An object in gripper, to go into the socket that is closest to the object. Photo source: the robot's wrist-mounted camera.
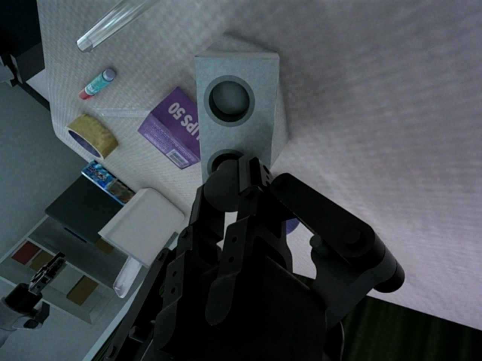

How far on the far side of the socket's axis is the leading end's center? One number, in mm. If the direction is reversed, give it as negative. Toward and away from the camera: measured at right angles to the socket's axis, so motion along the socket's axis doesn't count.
0.1

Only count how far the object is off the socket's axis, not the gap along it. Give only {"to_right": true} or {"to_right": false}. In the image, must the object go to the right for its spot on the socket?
{"to_right": false}

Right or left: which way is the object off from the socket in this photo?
It's off to the right.

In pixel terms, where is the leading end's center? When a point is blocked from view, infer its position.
(232, 172)

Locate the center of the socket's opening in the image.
(229, 169)

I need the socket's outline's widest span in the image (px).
36 px

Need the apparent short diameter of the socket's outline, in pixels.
31 px

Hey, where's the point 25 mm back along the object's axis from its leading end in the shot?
(228, 191)

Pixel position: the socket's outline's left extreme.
(211, 165)

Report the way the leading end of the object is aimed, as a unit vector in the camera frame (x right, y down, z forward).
[0.07, -0.51, 0.86]

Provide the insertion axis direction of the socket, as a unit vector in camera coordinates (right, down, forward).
[0.07, -0.52, 0.85]

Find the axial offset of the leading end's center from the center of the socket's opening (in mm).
3.0 mm

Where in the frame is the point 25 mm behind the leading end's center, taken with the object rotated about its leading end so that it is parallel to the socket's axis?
(228, 191)

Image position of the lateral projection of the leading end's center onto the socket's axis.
(228, 171)

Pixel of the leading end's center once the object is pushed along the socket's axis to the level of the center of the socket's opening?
(232, 170)
